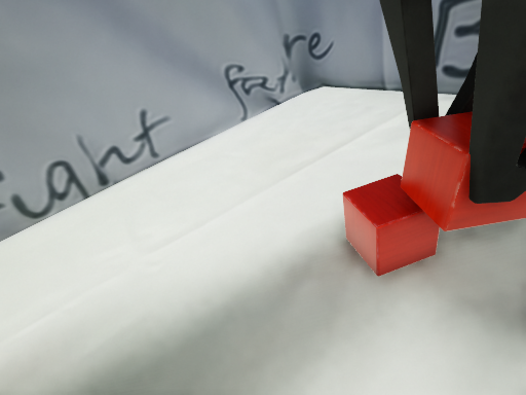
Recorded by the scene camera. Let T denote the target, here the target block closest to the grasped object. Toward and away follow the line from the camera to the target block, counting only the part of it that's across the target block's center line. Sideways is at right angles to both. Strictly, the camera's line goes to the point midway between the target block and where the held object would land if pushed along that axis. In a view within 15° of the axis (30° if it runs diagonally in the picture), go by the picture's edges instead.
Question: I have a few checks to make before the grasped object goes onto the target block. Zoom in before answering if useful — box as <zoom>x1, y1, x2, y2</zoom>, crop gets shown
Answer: <zoom>226, 95, 526, 395</zoom>
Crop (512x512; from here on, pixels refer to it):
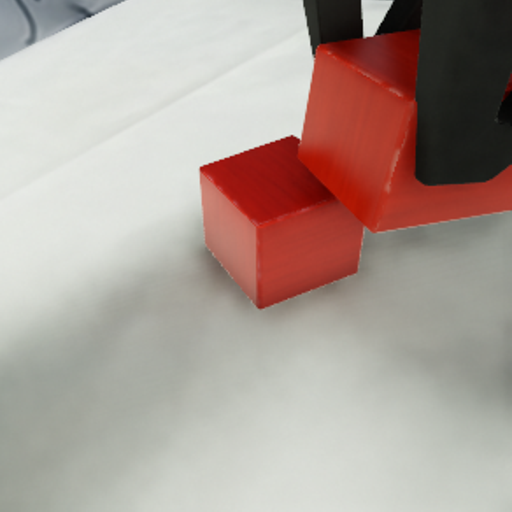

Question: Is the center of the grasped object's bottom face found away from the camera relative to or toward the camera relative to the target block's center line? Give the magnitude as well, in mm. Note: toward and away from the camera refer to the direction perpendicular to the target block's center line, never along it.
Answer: toward, 4 mm

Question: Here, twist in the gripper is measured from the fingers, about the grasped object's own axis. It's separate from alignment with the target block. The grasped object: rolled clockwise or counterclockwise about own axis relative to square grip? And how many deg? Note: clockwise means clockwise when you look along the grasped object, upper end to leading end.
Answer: 0°

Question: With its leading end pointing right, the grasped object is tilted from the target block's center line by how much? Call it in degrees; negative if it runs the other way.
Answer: -5

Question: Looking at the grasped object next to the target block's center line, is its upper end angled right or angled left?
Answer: right

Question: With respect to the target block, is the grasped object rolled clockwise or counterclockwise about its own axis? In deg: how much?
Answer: clockwise, 9°

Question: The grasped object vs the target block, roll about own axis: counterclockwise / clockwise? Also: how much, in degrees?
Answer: clockwise, 9°
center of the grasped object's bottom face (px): (394, 182)
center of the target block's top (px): (277, 174)
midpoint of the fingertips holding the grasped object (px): (394, 140)
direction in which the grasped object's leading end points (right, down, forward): [0.12, 0.83, 0.55]
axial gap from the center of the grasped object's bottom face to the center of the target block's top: 3 mm
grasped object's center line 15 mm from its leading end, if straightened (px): (404, 127)
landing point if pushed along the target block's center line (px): (392, 193)
